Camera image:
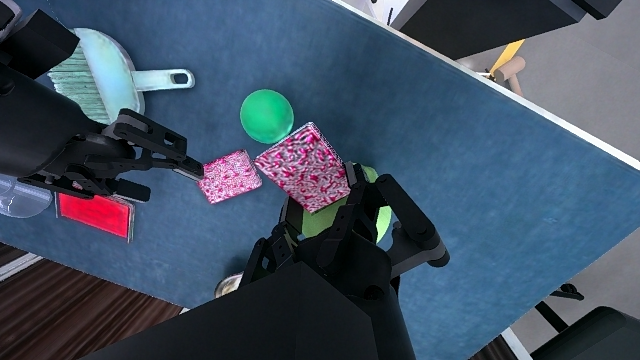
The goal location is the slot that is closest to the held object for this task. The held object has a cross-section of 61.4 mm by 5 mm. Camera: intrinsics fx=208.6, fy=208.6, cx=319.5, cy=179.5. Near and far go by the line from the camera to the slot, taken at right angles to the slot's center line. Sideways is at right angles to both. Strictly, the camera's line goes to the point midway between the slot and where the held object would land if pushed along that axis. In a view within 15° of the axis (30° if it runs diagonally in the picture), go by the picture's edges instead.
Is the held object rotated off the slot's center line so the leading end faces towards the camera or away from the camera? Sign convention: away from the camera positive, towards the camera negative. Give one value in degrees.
-3.5
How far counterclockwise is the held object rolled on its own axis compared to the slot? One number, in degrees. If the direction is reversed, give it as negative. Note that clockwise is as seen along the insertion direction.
-3.3
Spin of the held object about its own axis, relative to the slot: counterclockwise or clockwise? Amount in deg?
3.3° clockwise
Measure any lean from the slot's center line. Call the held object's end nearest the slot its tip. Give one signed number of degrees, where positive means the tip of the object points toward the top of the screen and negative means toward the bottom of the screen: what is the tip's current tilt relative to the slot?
-2.9
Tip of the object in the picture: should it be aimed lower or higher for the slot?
higher
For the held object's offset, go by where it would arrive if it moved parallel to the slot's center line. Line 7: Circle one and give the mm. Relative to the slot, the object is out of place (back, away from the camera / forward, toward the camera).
Forward, toward the camera, 3 mm
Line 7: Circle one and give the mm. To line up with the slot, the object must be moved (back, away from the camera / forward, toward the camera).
Back, away from the camera, 3 mm
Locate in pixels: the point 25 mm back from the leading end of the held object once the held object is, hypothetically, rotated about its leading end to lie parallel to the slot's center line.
[322, 188]
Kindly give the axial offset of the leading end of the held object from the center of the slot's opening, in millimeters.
3
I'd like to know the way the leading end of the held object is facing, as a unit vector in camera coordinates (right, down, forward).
[0.54, 0.57, 0.61]
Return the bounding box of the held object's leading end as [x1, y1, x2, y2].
[312, 185, 359, 212]
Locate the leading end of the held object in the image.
[335, 200]
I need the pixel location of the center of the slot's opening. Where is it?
[334, 200]
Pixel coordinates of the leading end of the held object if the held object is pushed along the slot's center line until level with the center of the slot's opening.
[336, 201]
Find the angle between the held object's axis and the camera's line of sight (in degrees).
45.2
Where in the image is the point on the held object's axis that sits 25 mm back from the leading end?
[322, 186]
